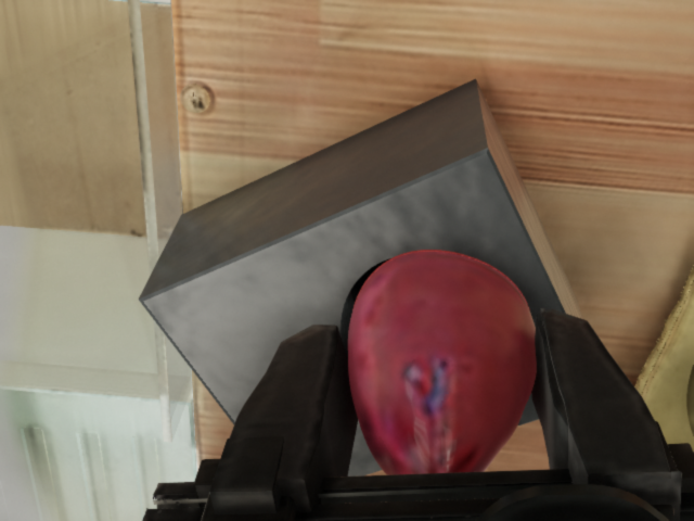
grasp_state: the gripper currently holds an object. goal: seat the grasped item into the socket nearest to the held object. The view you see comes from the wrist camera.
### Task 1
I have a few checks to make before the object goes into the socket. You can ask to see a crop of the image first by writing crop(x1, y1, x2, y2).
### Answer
crop(180, 131, 570, 521)
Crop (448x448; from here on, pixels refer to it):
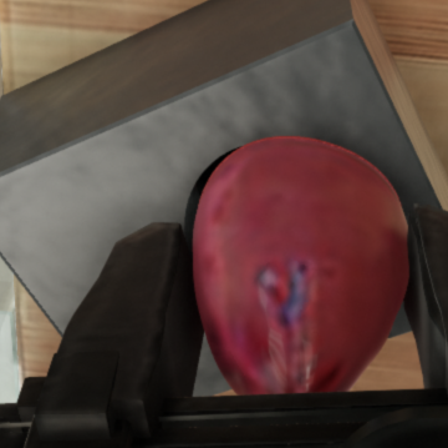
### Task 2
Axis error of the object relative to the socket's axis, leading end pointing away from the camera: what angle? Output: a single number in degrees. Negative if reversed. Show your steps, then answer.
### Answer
Leading end at (293, 233)
30 mm back along its center line: (294, 327)
If it were straight, that would be at (296, 338)
The difference has a component of 10.0 px towards the camera
At about 4.43 px/mm, that's 10.0 / 4.43 = 2.3 mm
Its tail end leans asin(2.3 / 30) = 4° that way, so its leading end points away from the camera
So: +4
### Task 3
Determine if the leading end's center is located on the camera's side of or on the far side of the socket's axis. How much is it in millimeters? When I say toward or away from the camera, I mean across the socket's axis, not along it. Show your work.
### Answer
Leading end at (293, 233), socket at (283, 234)
Gap along the axis ≈ 2.7 mm
Pushed straight in, it lands at (293, 225)
Its miss has a component of 9.3 px towards the camera
Scale that way ≈ 4.04 px/mm
Offset = 9.3 / 4.04 = 2.3 mm
So: Camera's side, 2.3 mm
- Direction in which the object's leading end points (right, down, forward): [0.09, -0.46, 0.89]
